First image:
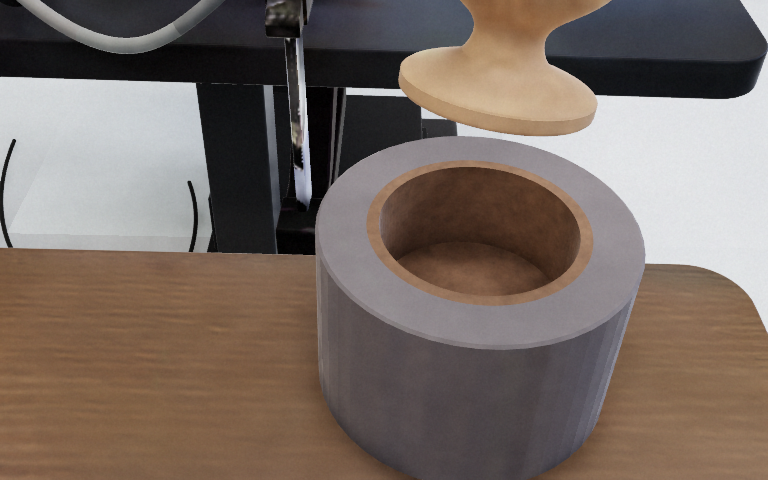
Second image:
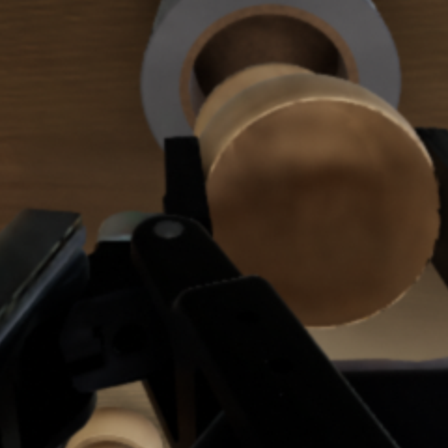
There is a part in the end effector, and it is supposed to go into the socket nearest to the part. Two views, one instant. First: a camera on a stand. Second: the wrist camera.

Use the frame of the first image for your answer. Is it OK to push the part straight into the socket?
No. Tilt the part's rear end 5° to the left and 13° toward the viewer, pivoting on its leading end. Then push it straight in.

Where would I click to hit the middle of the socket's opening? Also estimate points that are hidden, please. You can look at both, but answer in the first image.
(479, 225)

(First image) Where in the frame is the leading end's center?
(495, 98)

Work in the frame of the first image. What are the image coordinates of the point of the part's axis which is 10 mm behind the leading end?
(505, 51)

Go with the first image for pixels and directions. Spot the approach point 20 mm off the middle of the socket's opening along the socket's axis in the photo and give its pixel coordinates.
(488, 155)

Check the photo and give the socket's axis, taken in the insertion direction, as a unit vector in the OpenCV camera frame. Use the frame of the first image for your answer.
[-0.03, 0.76, 0.65]

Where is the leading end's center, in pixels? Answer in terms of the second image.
(272, 140)

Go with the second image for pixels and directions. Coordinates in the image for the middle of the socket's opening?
(268, 89)

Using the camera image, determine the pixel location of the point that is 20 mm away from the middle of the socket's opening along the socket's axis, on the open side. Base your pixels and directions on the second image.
(271, 117)

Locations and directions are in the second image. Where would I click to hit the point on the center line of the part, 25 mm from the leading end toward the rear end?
(289, 167)

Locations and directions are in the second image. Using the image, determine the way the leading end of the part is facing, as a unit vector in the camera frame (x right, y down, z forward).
[0.01, -0.15, 0.99]

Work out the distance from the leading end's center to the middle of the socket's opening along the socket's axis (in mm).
34.3

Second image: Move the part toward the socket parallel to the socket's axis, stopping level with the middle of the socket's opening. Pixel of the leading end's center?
(267, 90)

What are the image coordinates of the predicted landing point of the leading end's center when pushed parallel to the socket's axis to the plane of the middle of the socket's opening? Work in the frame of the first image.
(478, 226)

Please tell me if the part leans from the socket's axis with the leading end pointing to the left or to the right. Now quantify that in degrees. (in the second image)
7° left

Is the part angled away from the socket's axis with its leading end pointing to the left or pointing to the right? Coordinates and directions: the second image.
Left
